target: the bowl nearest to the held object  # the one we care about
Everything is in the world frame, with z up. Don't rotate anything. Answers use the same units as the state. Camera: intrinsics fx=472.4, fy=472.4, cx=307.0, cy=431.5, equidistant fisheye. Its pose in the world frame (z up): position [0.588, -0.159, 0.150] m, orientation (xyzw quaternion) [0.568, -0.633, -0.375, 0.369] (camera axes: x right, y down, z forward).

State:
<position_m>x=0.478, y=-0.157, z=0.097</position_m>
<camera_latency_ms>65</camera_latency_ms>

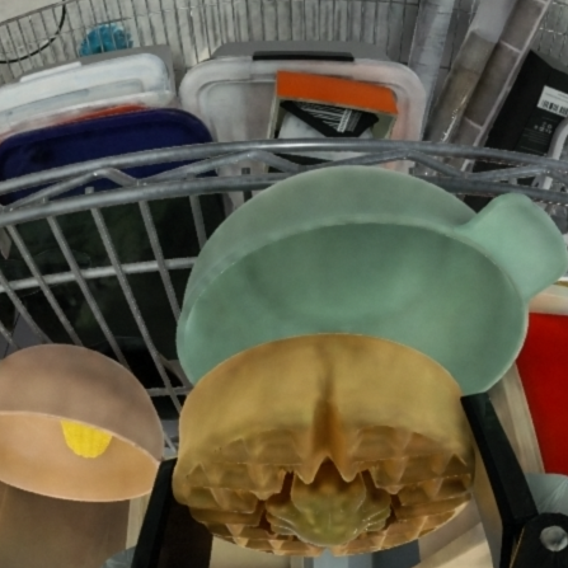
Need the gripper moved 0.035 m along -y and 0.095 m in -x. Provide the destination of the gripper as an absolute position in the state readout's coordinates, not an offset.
x=0.383, y=-0.192, z=0.097
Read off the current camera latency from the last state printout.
65 ms
